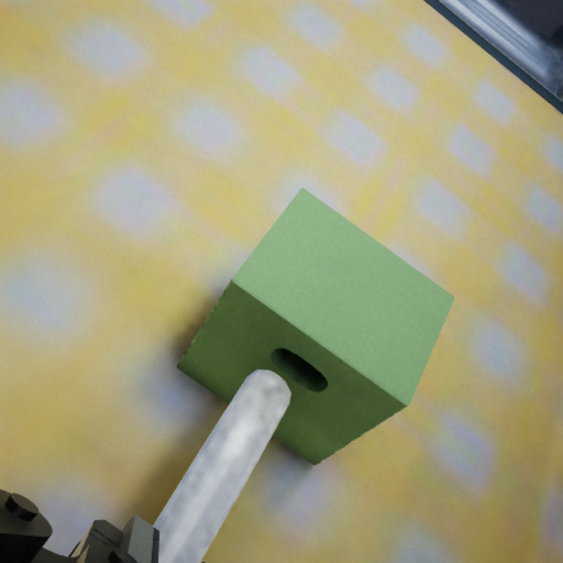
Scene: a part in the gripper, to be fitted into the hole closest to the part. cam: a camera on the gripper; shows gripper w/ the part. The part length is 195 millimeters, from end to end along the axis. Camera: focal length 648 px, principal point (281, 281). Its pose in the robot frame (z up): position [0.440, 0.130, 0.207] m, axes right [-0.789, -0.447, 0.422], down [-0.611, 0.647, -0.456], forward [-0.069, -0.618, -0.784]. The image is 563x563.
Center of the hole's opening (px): (298, 370)
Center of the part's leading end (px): (277, 376)
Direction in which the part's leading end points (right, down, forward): [0.47, -0.65, 0.61]
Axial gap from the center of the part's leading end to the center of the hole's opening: 7.7 mm
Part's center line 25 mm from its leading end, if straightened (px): (234, 446)
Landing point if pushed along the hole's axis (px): (289, 356)
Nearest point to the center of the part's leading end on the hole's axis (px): (287, 389)
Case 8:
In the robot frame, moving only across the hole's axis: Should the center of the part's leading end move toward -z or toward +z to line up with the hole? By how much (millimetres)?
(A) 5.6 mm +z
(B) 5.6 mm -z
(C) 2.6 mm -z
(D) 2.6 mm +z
C
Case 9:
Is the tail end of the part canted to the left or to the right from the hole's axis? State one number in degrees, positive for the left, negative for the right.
1
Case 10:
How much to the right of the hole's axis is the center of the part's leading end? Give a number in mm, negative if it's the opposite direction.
-4.5
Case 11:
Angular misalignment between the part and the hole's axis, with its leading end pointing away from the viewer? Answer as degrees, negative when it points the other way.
-1
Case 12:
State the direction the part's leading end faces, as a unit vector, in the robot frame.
[-0.01, -1.00, 0.02]
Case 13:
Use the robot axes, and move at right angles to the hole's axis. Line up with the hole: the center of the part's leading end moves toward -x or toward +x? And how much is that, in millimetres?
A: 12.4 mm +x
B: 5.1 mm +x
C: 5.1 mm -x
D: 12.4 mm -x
C
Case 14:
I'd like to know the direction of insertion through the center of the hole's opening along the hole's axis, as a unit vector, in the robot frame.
[0.00, -1.00, 0.00]
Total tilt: 1°
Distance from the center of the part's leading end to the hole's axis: 5.8 mm
